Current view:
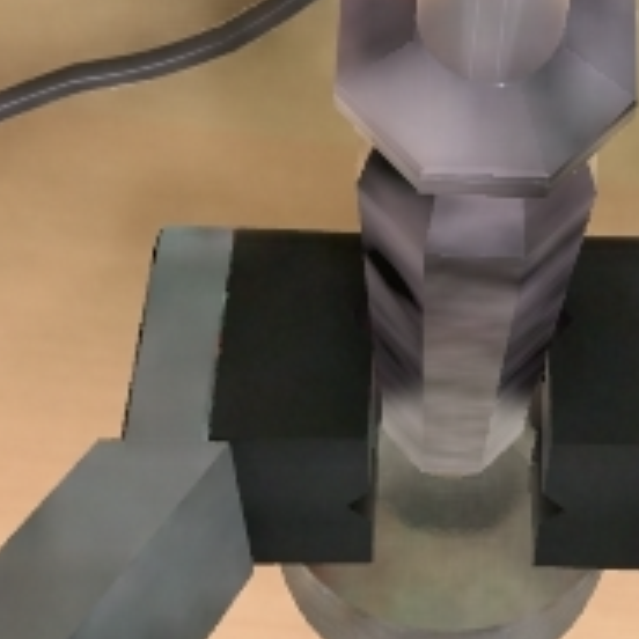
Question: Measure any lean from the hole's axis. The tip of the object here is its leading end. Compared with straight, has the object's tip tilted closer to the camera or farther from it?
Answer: Farther from the camera.
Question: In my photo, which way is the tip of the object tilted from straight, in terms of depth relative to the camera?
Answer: Away from the camera
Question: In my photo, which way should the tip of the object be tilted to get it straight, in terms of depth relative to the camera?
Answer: Toward the camera
